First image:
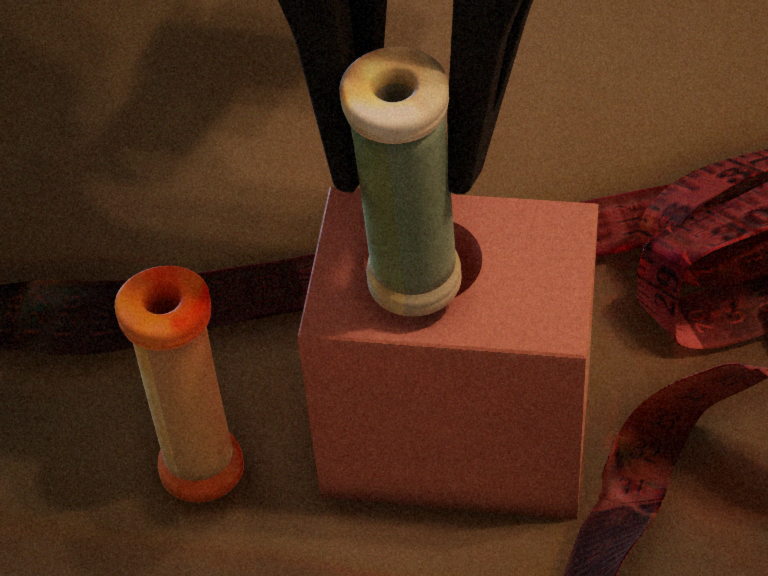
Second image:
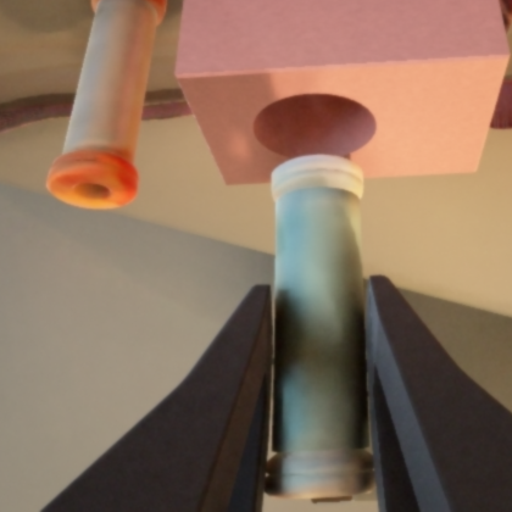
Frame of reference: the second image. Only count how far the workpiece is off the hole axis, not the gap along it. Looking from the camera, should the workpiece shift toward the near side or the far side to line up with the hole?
Near side
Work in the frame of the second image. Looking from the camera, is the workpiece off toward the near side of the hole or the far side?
Far side
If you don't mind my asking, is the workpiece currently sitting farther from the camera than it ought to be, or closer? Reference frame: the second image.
farther
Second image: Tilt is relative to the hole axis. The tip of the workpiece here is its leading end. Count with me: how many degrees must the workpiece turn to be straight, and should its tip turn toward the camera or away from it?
5 degrees, away from the camera.
